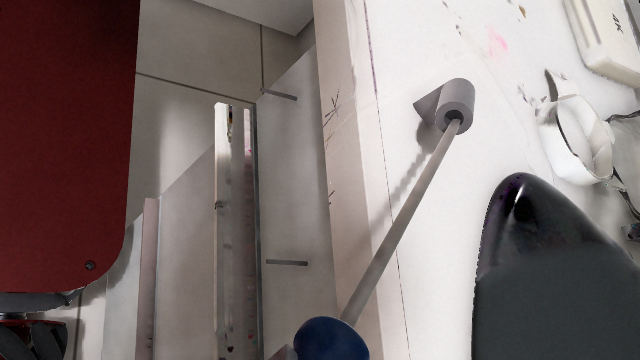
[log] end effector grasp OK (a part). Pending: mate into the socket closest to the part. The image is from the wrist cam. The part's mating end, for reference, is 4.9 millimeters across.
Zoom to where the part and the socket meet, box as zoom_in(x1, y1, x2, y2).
zoom_in(420, 70, 520, 170)
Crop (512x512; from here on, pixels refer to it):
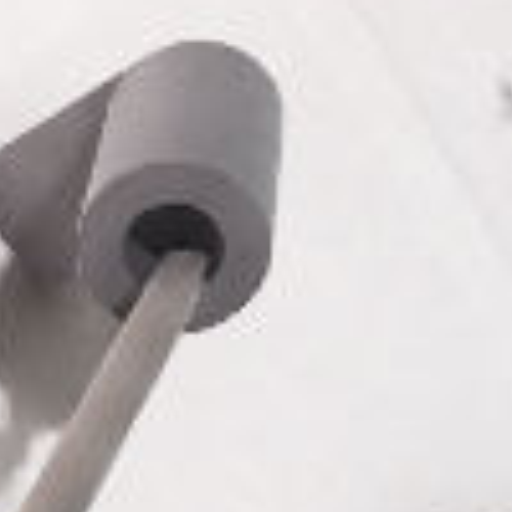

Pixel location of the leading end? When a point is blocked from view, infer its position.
(194, 253)

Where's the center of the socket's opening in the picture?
(172, 249)

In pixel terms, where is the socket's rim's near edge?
(180, 202)

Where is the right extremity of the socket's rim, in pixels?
(224, 256)

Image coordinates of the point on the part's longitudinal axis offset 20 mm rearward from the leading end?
(145, 344)

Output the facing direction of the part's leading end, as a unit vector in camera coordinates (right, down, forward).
[0.43, -0.50, 0.75]

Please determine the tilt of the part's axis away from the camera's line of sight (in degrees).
27 degrees

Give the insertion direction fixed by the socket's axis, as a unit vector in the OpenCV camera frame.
[0.29, -0.49, 0.82]

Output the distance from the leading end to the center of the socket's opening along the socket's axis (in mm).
3 mm

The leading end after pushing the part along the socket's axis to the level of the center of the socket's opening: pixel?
(196, 241)

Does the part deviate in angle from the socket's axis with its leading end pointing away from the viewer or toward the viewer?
toward

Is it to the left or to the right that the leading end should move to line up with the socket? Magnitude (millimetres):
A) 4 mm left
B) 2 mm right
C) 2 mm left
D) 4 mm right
C

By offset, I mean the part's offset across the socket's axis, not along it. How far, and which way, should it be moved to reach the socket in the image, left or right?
2 mm left

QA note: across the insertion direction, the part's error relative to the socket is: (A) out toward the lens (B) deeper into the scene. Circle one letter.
A

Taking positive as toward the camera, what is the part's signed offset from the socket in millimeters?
+1 mm

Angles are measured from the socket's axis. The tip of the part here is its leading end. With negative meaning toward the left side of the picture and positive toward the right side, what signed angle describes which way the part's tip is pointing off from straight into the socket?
+9°

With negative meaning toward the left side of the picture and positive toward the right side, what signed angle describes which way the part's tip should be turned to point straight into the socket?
-9°
